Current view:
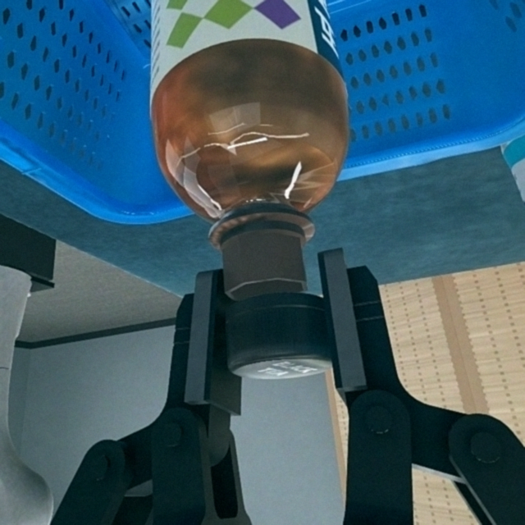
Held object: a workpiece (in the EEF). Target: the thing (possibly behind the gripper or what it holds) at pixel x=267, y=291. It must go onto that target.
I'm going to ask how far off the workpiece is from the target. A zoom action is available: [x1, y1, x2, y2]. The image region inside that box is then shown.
[210, 240, 420, 450]
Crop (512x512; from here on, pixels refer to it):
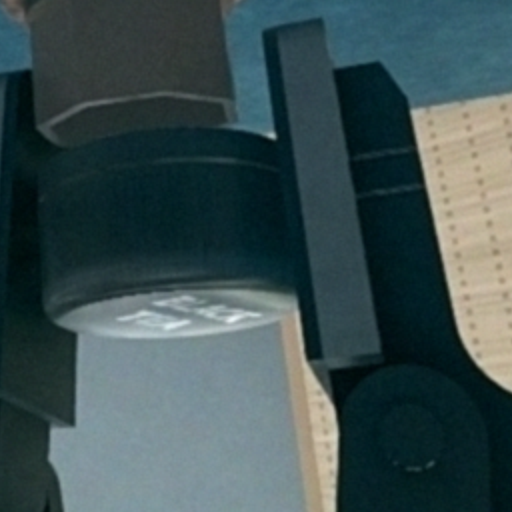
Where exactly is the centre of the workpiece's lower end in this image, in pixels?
(167, 173)
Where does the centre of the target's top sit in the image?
(140, 124)
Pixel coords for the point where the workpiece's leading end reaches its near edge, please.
(164, 125)
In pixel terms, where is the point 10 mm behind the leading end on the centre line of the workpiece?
(173, 258)
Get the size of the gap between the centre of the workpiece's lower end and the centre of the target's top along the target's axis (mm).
6 mm
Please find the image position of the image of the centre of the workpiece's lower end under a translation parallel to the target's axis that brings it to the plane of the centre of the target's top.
(161, 122)
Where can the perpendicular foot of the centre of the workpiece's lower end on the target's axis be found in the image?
(145, 175)
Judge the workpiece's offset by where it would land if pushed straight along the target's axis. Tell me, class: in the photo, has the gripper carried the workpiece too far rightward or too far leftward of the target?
It has carried it too far rightward.
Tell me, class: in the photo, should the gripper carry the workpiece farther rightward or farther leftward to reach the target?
It should carry it farther leftward.
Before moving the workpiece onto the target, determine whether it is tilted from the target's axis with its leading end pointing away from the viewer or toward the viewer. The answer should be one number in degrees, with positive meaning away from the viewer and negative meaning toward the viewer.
6
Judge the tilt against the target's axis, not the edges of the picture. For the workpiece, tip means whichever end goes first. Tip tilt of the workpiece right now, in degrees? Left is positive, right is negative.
-2°
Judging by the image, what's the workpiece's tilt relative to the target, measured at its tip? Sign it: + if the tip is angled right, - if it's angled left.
2°
